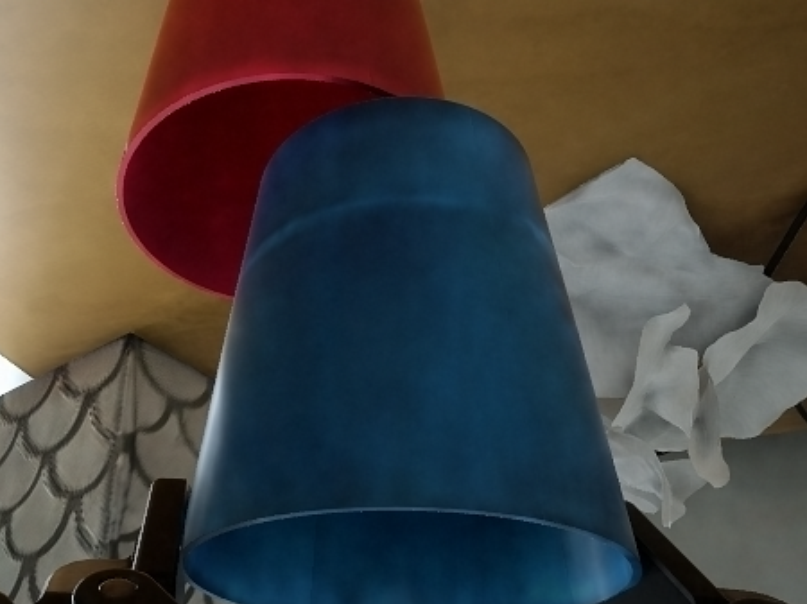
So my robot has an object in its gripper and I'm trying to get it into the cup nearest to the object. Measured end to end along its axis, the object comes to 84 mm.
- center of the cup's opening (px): (288, 210)
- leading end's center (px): (392, 196)
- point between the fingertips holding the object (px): (377, 514)
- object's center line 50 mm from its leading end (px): (395, 407)
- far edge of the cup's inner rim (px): (297, 303)
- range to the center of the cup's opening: 19.7 cm
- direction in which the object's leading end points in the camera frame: [0.06, -0.91, 0.41]
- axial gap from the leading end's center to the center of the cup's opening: 2.2 mm
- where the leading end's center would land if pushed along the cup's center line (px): (391, 188)
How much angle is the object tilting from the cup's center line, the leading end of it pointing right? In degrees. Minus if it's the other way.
1
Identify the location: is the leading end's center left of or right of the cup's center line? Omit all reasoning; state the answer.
right
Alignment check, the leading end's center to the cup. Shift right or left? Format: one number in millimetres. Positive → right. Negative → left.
-22.4
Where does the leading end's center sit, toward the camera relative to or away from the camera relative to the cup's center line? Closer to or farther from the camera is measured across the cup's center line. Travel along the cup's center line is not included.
toward
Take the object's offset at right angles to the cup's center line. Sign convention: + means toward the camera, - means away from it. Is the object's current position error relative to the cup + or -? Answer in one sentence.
The error is +.
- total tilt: 1°
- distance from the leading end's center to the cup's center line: 23.1 mm
